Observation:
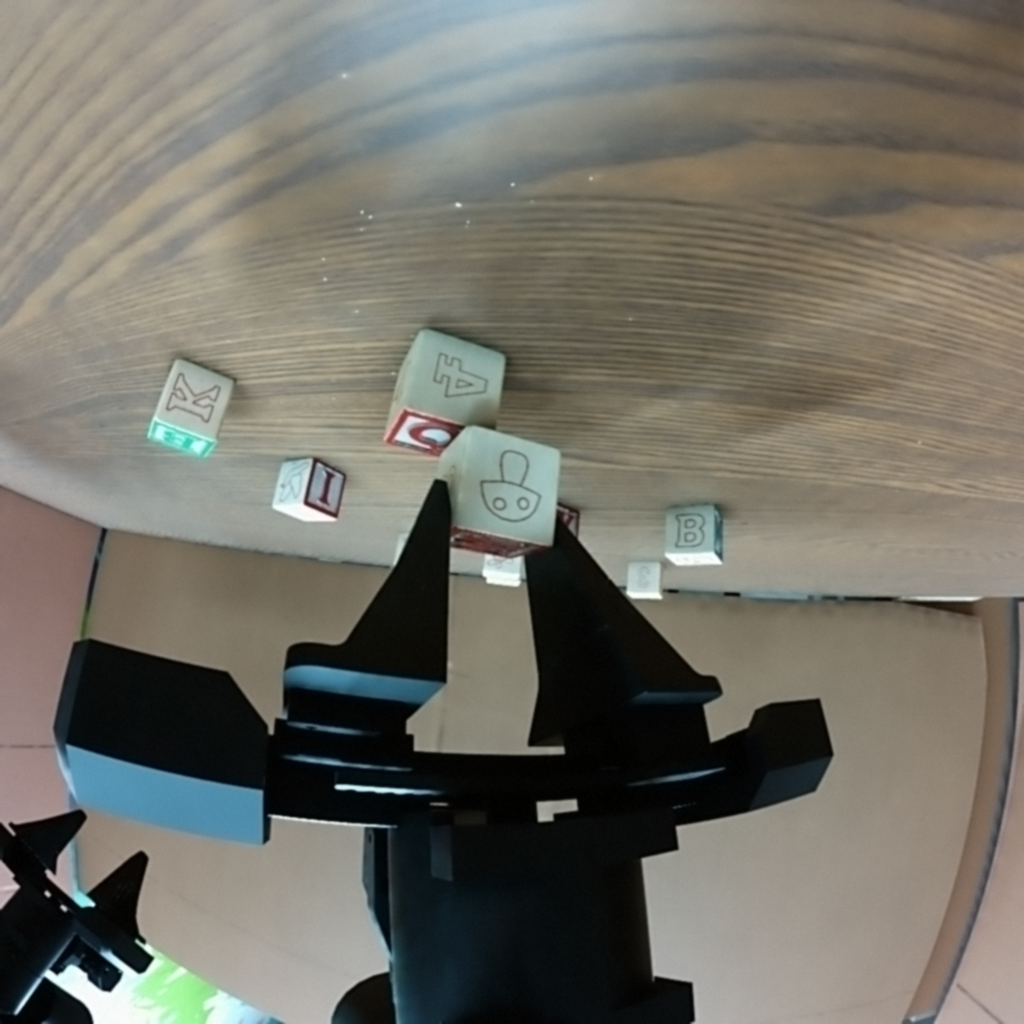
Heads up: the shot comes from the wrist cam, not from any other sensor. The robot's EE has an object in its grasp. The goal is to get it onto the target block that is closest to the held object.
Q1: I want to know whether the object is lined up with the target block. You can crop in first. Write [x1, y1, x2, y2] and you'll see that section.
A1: [300, 280, 680, 660]
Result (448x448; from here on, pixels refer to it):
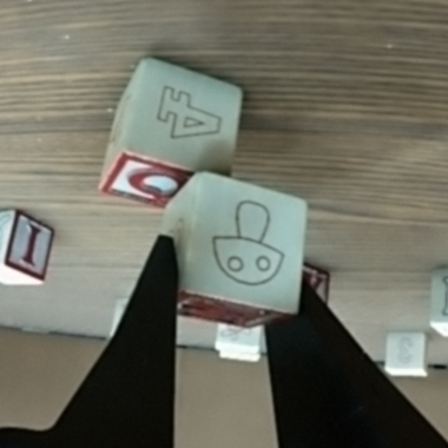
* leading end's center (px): (233, 202)
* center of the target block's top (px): (160, 187)
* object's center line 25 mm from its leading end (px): (221, 293)
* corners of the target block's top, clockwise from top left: (120, 151), (232, 183), (192, 216), (96, 192)
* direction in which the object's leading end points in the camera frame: [0.11, -0.96, 0.26]
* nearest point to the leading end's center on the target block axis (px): (158, 197)
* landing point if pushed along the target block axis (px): (235, 191)
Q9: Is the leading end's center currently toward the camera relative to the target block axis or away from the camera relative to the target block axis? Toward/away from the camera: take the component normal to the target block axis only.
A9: toward
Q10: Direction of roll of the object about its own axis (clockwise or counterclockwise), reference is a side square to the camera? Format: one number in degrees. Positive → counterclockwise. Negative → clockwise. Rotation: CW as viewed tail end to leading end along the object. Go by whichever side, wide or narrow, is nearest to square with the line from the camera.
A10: -20
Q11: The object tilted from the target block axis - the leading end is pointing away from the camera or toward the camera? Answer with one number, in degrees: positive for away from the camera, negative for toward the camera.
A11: -1
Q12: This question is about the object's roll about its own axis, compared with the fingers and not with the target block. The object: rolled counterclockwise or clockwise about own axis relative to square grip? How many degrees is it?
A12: 0°
